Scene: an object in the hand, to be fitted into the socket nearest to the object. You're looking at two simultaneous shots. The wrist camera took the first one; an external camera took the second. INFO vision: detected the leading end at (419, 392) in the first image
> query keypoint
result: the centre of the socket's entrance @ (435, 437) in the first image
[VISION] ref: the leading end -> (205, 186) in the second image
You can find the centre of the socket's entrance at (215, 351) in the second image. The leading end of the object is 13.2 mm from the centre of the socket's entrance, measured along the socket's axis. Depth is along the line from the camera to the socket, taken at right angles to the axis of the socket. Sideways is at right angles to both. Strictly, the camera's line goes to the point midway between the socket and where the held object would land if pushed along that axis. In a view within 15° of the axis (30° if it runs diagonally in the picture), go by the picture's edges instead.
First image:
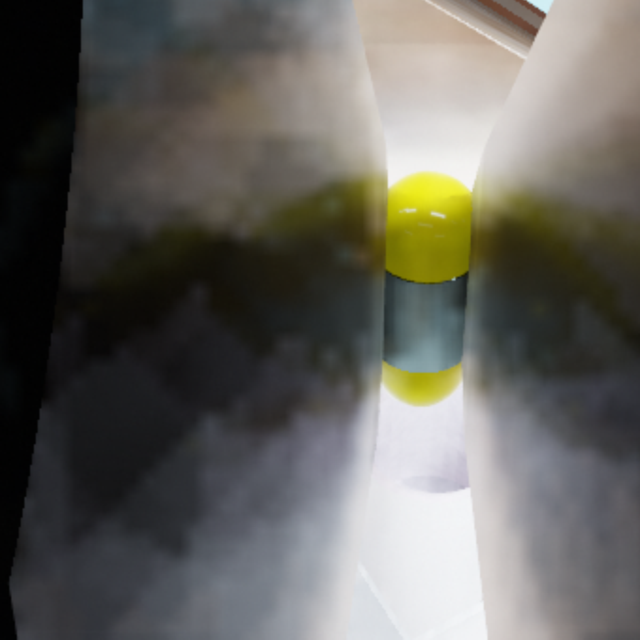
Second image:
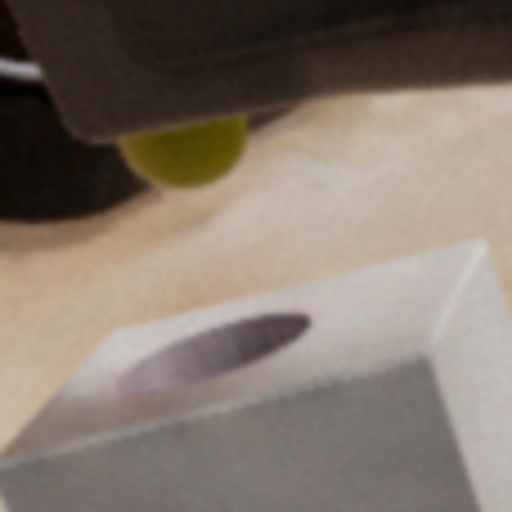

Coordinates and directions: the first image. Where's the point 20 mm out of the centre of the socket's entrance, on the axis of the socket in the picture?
(450, 274)
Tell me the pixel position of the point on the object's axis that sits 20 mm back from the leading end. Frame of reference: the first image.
(429, 199)
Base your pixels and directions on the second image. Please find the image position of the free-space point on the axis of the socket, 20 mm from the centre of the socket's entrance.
(120, 90)
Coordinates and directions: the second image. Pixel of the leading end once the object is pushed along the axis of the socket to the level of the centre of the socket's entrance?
(268, 360)
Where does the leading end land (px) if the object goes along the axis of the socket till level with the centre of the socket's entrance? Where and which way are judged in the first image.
(411, 498)
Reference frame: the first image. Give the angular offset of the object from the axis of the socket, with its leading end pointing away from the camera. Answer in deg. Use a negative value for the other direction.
0
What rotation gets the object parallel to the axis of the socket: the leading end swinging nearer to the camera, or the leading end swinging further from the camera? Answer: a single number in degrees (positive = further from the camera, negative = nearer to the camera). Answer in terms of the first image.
0
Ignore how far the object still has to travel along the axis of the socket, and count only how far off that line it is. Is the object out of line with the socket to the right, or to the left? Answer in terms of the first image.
left
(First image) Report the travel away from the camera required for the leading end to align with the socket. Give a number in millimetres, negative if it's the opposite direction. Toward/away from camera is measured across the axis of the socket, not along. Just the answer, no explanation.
7.4
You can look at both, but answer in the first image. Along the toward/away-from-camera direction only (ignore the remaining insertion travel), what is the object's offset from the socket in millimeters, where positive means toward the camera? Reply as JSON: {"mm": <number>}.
{"mm": 7.4}
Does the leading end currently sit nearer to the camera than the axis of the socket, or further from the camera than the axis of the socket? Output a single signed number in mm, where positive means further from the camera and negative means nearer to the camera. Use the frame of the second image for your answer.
-7.0
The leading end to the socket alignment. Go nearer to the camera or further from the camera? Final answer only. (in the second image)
Further
